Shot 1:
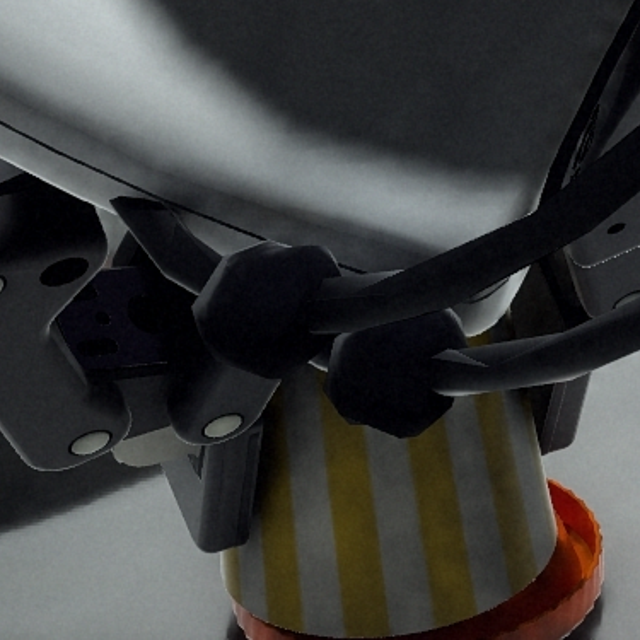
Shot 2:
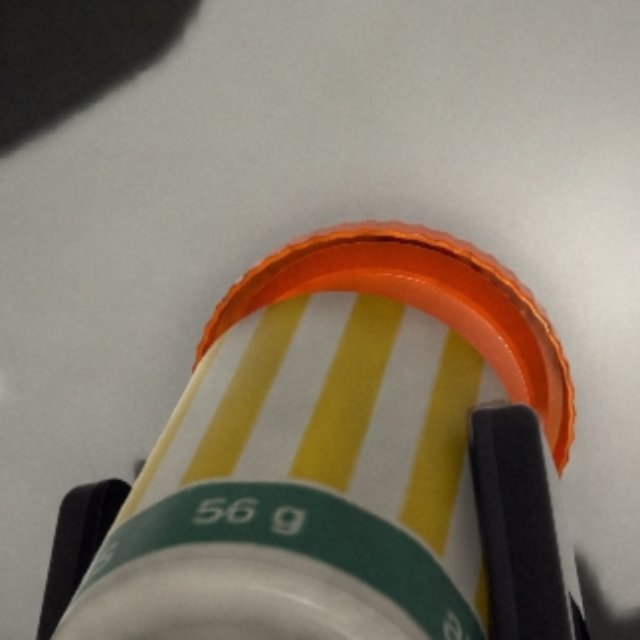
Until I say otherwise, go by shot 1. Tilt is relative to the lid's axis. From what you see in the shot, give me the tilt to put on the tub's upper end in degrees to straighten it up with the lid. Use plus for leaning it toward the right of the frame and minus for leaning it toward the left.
2°

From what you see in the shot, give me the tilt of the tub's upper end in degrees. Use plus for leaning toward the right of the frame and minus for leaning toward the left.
-2°

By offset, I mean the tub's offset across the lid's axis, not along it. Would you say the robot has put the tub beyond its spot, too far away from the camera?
No

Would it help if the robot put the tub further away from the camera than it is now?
Yes

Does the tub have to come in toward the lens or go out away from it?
out

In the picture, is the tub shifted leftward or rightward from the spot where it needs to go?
It's shifted leftward.
